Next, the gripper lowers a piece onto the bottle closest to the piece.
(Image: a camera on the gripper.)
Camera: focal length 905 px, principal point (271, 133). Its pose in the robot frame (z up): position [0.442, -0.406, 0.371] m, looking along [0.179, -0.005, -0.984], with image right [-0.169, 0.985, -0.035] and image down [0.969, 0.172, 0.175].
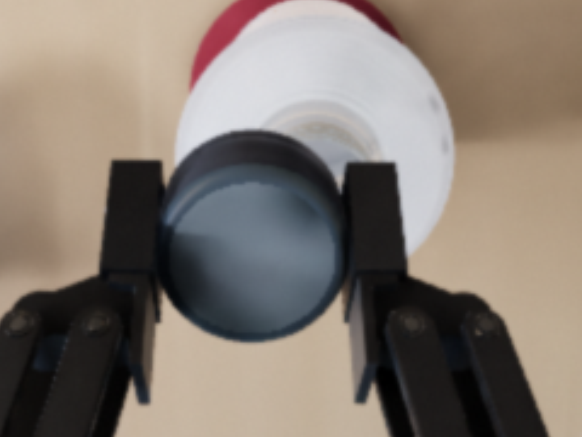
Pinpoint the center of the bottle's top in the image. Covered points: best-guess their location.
(316, 195)
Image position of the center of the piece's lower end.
(252, 214)
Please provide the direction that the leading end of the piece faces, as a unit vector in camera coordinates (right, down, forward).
[-0.02, -0.31, 0.95]
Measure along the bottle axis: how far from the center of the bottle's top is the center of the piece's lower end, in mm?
Unclear from nearly end-on: about 15 to 34 mm. A side view would settle it.
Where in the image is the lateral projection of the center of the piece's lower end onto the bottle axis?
(318, 231)
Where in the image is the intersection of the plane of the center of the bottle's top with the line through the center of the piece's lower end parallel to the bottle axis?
(259, 180)
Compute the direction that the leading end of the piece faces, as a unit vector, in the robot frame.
[-0.13, -0.08, -0.99]
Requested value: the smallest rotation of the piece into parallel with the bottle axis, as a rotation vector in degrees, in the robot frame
[4, -8, 0]
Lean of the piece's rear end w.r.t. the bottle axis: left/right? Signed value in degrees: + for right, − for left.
3
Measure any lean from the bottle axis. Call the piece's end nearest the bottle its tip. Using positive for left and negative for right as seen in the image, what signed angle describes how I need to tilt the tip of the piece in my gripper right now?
-3°
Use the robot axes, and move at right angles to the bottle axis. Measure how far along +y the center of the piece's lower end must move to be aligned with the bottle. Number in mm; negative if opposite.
12
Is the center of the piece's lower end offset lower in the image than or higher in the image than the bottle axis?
Higher
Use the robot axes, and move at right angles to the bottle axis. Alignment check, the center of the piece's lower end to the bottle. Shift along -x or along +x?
+x
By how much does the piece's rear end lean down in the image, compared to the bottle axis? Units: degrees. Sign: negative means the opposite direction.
8
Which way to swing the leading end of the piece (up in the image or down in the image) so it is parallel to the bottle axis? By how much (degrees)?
8 degrees down
